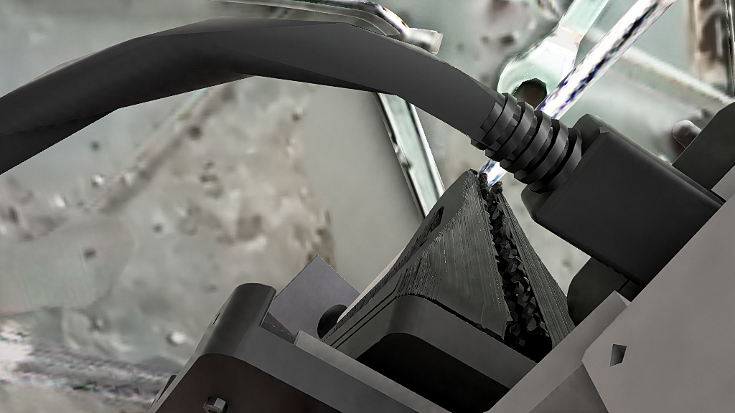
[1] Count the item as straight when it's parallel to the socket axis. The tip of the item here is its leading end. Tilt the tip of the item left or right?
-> Right
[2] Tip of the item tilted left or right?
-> Left
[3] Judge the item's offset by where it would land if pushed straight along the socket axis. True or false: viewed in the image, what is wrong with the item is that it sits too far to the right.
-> True
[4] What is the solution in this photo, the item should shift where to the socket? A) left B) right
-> A
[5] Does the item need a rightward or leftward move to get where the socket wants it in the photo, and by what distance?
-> Leftward, 3 mm
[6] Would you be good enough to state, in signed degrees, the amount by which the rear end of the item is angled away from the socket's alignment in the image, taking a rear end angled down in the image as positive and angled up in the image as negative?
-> -15.0°
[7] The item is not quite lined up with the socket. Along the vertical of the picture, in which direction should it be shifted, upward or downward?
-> Upward
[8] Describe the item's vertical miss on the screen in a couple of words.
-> Too far down
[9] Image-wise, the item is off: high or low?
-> Low
